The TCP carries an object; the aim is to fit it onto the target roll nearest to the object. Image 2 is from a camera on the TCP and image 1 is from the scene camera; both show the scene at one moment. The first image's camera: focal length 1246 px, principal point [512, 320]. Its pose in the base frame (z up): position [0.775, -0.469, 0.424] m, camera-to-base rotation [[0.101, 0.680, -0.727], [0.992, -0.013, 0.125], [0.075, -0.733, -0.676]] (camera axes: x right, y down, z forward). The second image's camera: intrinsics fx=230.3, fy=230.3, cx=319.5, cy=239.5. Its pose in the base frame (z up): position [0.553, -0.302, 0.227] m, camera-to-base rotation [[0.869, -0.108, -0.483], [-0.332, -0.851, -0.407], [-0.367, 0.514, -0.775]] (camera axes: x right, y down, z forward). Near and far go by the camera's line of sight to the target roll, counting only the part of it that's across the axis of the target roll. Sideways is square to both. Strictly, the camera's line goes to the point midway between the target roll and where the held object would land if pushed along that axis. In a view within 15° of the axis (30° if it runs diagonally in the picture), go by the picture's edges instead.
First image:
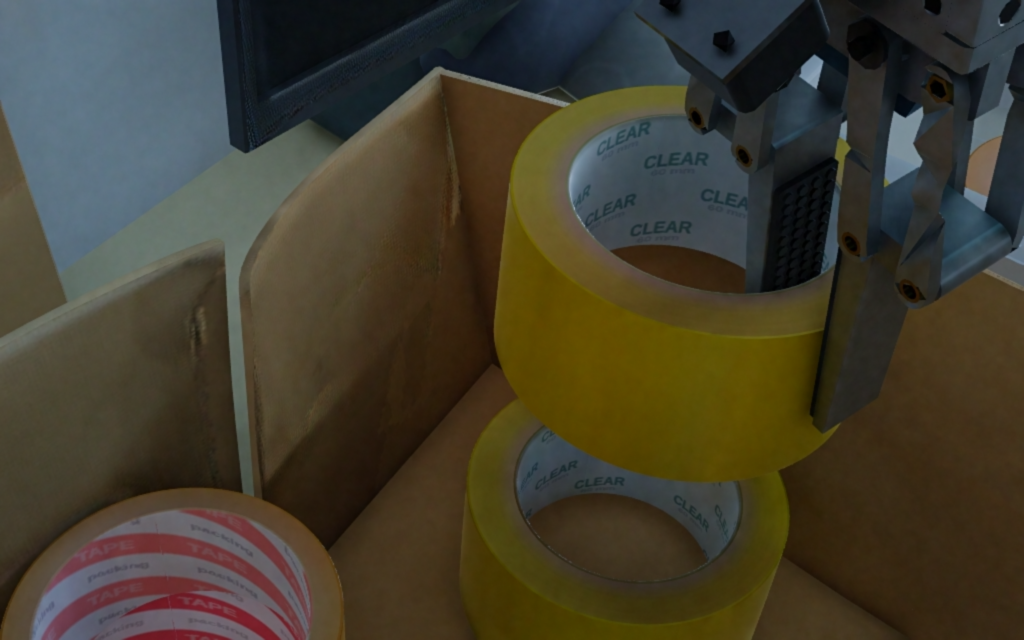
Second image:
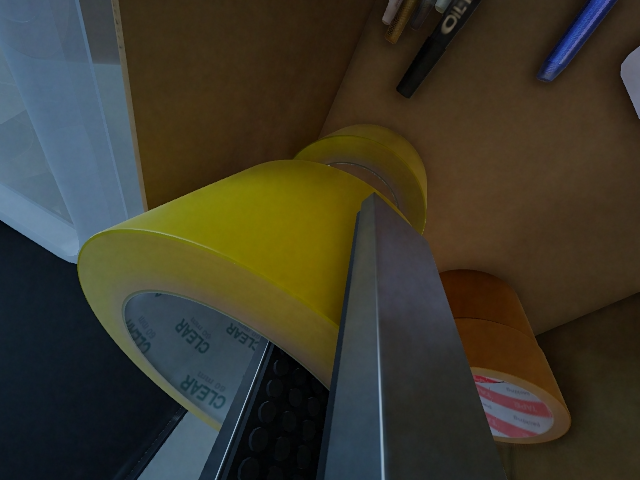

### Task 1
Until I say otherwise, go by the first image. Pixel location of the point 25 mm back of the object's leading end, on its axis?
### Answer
[687, 285]
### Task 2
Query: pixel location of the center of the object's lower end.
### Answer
[673, 341]
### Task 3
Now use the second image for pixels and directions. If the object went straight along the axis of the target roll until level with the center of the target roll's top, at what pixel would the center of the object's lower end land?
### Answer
[348, 212]
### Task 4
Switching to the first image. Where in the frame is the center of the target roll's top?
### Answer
[628, 487]
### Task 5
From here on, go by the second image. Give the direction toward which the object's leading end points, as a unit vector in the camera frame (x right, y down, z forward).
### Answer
[0.35, -0.50, 0.79]
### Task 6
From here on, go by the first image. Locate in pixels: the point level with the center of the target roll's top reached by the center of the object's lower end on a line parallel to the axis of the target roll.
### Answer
[638, 496]
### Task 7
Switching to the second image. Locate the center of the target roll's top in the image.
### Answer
[344, 216]
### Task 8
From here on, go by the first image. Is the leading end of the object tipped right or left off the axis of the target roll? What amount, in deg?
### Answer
1° left
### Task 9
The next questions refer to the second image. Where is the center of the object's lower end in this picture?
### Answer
[306, 275]
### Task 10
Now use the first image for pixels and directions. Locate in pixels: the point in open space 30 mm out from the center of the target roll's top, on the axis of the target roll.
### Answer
[639, 434]
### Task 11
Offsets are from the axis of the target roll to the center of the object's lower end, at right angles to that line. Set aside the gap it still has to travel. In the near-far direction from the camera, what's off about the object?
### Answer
It's too near the camera.
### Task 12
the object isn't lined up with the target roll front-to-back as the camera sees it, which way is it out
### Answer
forward, toward the camera
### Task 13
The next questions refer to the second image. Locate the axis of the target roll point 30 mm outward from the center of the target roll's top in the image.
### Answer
[332, 234]
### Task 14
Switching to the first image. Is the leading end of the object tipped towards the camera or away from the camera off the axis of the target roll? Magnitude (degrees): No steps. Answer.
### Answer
1° away
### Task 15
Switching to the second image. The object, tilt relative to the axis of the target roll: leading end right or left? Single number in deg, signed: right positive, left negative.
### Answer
0
